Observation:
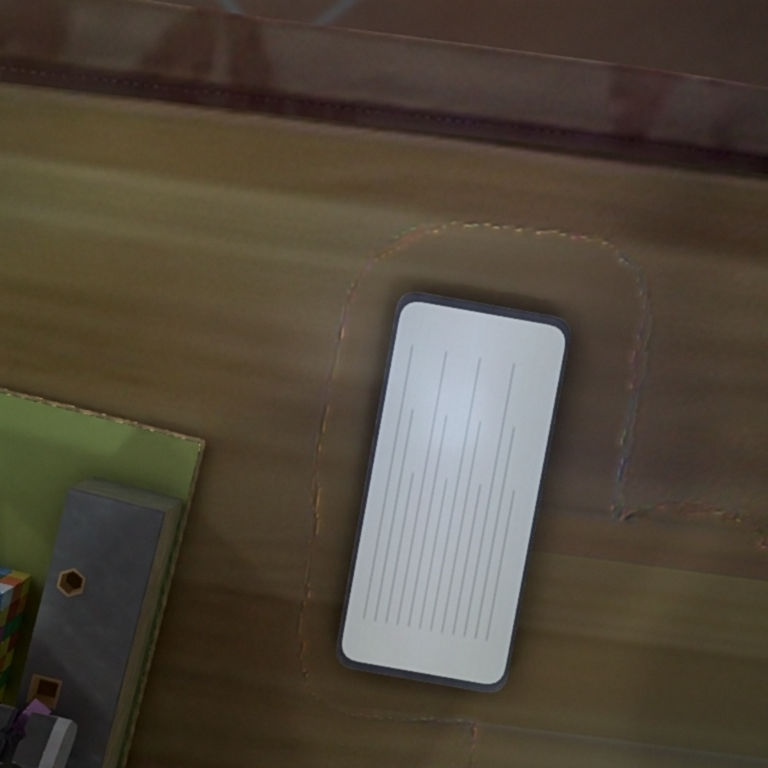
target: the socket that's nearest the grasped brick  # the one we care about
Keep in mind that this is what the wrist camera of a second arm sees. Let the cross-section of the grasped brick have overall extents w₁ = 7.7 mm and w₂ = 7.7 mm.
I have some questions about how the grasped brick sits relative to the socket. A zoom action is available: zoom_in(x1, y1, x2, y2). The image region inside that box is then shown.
zoom_in(0, 650, 100, 750)
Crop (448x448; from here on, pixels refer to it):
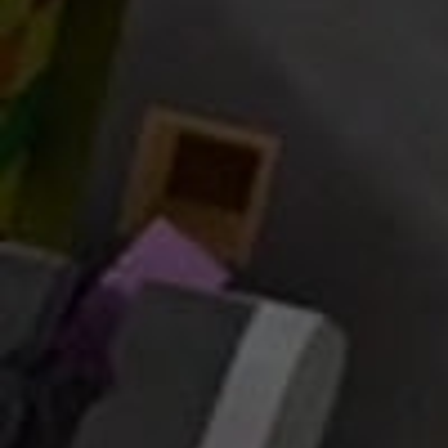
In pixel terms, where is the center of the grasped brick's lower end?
(166, 279)
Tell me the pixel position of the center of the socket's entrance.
(197, 186)
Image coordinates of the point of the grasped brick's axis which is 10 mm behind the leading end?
(119, 331)
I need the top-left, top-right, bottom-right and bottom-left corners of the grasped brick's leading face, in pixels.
(160, 215), (231, 274), (172, 343), (101, 284)
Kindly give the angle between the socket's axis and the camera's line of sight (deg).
29°
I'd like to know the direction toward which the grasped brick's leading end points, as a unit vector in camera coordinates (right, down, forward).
[-0.01, -0.05, 1.00]
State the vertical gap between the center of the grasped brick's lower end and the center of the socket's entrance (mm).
14 mm
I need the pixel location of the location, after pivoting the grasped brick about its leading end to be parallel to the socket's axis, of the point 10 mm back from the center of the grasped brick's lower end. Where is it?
(117, 330)
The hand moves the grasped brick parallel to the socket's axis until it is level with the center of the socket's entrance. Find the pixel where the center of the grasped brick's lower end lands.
(228, 214)
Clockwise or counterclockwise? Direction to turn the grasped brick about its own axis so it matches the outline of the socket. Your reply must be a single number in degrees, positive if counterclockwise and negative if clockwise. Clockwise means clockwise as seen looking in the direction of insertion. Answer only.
27
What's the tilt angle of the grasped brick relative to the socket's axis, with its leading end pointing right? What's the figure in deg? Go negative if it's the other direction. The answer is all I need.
-1
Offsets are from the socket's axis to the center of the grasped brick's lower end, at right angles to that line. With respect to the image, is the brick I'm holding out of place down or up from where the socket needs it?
down
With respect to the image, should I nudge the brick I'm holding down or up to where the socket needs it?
up
